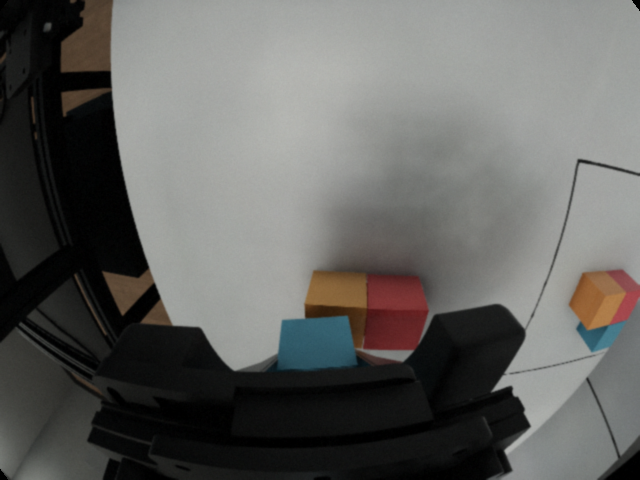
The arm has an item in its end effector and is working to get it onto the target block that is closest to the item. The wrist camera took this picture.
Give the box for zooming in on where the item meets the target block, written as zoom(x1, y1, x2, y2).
zoom(220, 230, 400, 410)
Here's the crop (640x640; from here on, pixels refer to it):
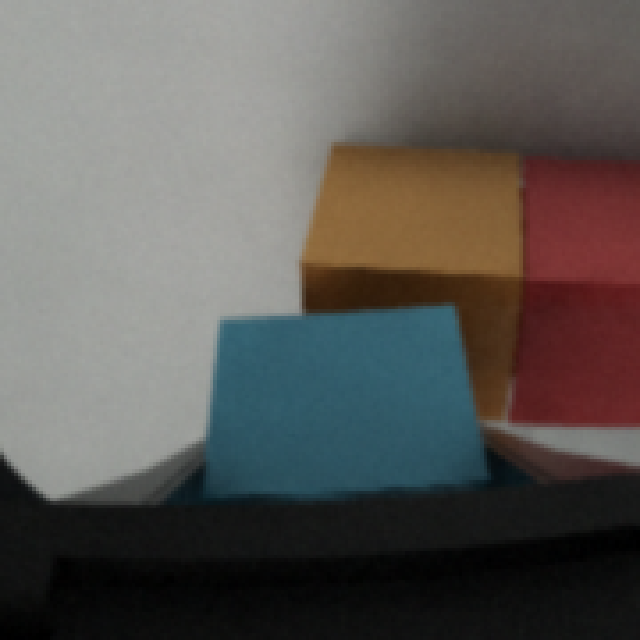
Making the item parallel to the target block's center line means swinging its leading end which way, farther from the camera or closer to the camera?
Closer
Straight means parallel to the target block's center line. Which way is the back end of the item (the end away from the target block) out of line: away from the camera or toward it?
Toward it
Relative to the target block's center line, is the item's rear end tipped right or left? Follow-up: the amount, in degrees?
Right, 9 degrees
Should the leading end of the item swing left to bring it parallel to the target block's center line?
No
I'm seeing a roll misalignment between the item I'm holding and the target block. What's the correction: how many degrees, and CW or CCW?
2° CW
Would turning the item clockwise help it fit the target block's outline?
Yes.
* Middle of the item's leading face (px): (343, 395)
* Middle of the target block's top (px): (408, 349)
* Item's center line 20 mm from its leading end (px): (347, 478)
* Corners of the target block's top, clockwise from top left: (298, 261), (524, 275), (505, 423), (307, 408)
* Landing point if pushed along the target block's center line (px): (353, 345)
